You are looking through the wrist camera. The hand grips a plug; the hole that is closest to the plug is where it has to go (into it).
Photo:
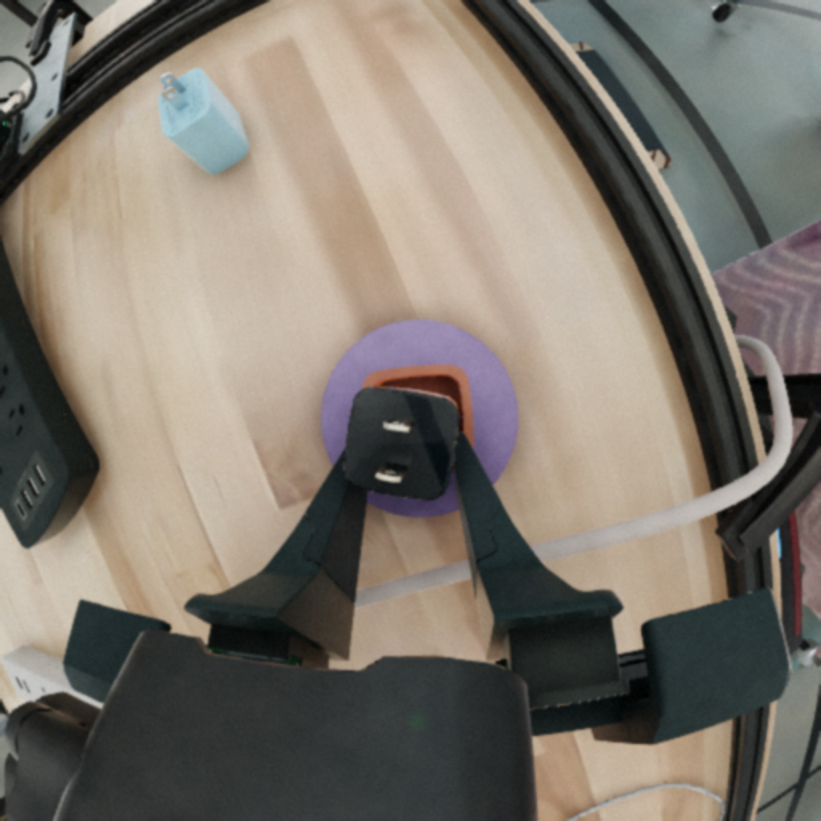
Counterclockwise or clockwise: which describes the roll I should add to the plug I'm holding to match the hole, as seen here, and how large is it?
Counterclockwise, 14°.
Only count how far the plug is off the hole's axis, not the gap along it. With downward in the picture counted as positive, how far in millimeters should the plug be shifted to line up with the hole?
-4.0 mm
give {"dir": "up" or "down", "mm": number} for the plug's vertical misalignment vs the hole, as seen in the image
{"dir": "down", "mm": 4.0}
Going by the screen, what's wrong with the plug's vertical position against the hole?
It's low
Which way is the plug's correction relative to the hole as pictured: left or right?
Right
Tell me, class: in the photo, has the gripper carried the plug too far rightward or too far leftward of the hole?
It has carried it too far leftward.
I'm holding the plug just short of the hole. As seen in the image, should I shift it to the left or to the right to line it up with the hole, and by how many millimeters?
To the right, 1.5 mm
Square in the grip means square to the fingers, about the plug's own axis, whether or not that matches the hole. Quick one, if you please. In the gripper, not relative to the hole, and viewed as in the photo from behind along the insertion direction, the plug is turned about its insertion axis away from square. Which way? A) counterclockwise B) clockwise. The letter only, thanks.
B
